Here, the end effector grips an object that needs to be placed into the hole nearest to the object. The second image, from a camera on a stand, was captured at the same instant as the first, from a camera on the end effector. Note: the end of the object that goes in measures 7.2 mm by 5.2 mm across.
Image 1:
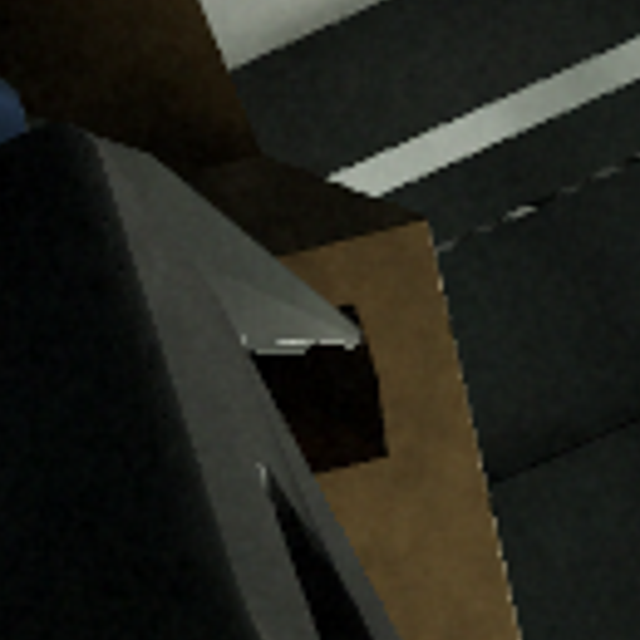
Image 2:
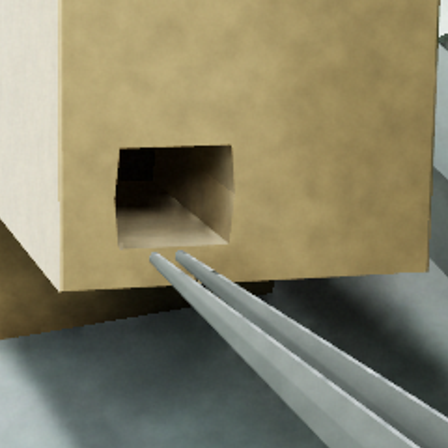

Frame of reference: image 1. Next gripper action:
Swing the object's rear end 26 degrees to the right and 11 degrees toward the bottom of the picture, pivoting on its leading end. Turn it 8 degrees anticlockwise, as seen from its rear end. Move the object 4.6 mm toward the bottom of the picture. Then push it straight in.
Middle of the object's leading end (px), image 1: (330, 338)
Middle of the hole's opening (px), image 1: (285, 402)
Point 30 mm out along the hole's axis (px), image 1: (405, 491)
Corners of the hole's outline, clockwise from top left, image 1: (173, 348), (360, 301), (395, 454), (209, 502)
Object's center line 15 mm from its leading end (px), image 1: (266, 318)
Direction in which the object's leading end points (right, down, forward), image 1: [0.35, 0.10, 0.93]
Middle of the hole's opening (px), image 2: (175, 196)
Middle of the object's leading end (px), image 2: (164, 255)
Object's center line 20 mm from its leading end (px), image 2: (298, 363)
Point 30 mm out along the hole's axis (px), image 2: (267, 272)
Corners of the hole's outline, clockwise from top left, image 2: (115, 148), (235, 144), (233, 243), (114, 249)
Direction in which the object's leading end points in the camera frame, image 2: [-0.61, -0.48, 0.63]
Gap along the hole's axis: 5.9 mm
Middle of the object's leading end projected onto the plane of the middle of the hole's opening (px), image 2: (149, 240)
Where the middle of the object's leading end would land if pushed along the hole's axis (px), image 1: (309, 326)
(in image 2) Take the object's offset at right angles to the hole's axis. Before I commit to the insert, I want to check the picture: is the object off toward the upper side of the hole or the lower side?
It's off toward the lower side in the picture.
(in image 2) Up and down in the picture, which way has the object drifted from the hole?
Down
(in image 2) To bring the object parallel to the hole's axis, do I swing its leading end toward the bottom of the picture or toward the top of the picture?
Down
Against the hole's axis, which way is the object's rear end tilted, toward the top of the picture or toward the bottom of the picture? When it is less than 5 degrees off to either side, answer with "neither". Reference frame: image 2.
Down
